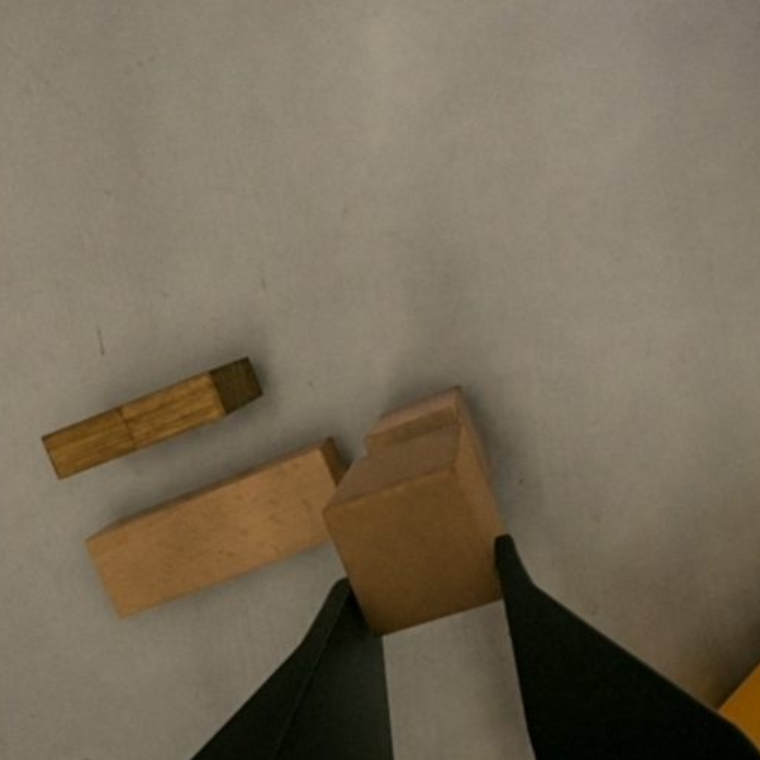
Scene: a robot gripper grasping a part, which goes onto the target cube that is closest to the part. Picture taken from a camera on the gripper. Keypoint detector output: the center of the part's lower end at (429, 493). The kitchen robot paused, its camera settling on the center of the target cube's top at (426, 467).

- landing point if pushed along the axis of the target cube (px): (437, 463)
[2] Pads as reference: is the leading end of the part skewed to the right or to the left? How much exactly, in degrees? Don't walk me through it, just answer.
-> 4° right
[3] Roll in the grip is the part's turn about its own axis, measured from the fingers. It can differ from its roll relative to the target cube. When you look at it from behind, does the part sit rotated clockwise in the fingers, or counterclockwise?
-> counterclockwise
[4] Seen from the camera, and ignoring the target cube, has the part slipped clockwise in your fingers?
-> No
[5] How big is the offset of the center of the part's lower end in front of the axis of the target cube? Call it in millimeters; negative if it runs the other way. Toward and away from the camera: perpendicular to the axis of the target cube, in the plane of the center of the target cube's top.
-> +2
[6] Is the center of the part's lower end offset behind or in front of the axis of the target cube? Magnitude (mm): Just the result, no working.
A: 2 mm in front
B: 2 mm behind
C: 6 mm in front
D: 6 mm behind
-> A
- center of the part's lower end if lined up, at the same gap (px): (416, 499)
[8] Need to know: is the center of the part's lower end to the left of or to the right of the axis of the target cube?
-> right
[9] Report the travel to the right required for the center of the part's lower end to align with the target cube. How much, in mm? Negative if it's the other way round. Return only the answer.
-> -3
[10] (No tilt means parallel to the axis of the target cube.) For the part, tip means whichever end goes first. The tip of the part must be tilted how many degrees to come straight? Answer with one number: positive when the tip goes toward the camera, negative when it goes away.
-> -2°
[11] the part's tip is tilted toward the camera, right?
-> yes
